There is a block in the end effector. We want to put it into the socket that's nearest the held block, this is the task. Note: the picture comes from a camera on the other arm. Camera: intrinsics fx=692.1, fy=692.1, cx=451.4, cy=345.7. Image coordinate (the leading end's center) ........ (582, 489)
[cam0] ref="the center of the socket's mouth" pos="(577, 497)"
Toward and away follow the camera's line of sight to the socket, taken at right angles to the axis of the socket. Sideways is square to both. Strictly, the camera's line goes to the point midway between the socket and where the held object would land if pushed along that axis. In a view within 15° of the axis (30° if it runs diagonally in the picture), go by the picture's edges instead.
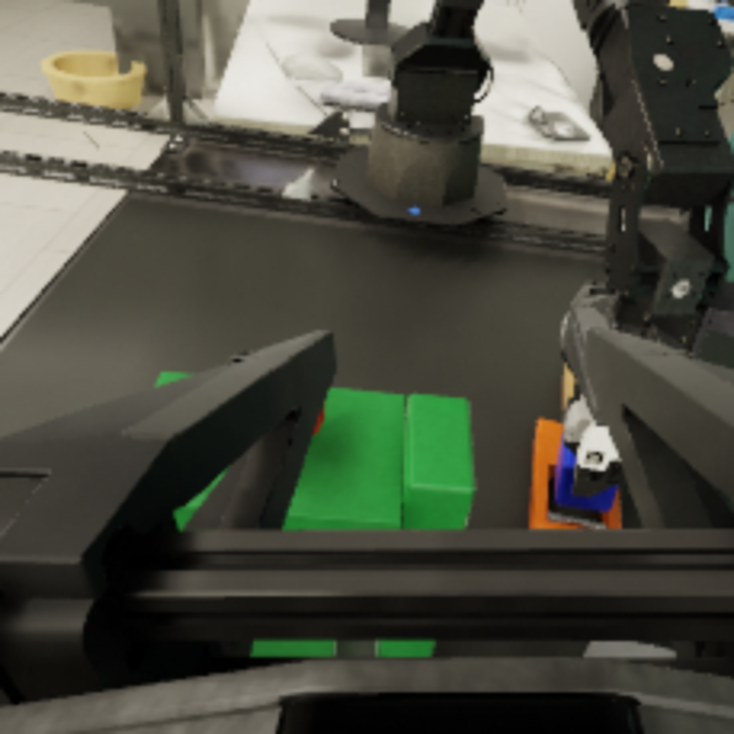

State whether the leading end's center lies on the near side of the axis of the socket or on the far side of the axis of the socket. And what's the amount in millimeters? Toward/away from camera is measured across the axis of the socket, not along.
Can't tell exactly from this view: probably between 10 mm to the near side and 3 mm to the far side. I'd look again from closer, or from another side.
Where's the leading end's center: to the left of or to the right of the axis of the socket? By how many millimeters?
Hard to tell from this view: probably between 6 mm left and 4 mm right. I'd look again from closer, or from another side.
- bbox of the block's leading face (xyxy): [555, 465, 609, 514]
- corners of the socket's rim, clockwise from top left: (548, 463), (606, 475), (609, 534), (546, 520)
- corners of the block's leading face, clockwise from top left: (556, 465), (607, 473), (609, 514), (555, 506)
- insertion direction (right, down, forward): [-0.15, 0.78, 0.60]
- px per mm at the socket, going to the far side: 1.0
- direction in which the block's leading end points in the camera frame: [-0.06, 0.81, 0.58]
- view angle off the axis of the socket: 44.1°
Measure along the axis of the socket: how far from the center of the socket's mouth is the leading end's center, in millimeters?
Unclear at this size: probably 0 to 31 mm. A closer look would settle it.
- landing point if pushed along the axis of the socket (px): (578, 499)
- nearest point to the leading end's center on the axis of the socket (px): (581, 486)
